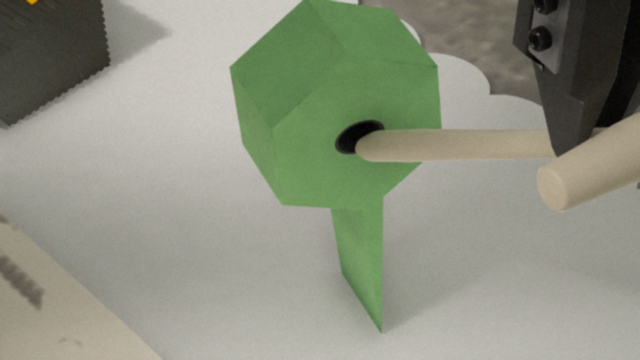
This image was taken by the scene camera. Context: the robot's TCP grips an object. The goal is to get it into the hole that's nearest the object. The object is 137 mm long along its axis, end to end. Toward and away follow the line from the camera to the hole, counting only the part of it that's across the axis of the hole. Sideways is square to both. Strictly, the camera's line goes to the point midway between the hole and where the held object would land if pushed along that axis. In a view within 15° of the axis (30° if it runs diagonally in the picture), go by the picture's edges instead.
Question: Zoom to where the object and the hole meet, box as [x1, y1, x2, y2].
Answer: [280, 100, 470, 290]
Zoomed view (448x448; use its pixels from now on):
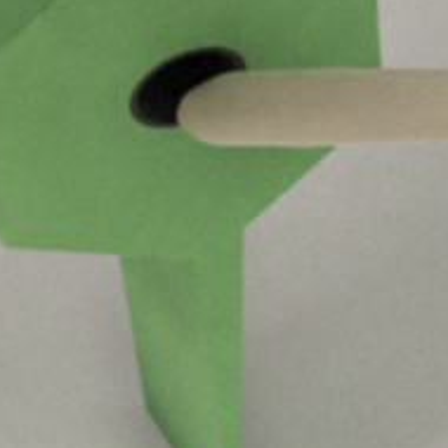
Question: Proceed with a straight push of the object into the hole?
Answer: Not yet. Tilt the object's rear end 22 degrees to the left and 29 degrees further from the camera, pivoting on its leading end. Then push it straight in.
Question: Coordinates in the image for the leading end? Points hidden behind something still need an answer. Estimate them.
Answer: (204, 108)
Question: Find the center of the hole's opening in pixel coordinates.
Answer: (188, 87)
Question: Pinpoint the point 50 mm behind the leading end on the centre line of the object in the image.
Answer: (419, 107)
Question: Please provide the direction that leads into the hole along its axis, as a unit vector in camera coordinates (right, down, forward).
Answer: [-0.40, -0.60, 0.69]
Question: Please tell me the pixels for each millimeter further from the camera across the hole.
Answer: 5.8
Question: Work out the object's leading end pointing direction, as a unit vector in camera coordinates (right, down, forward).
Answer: [-0.44, -0.02, 0.90]
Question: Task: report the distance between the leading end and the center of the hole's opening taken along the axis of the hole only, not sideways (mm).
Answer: 3.9 mm
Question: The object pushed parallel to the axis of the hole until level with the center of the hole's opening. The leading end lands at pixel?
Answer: (190, 89)
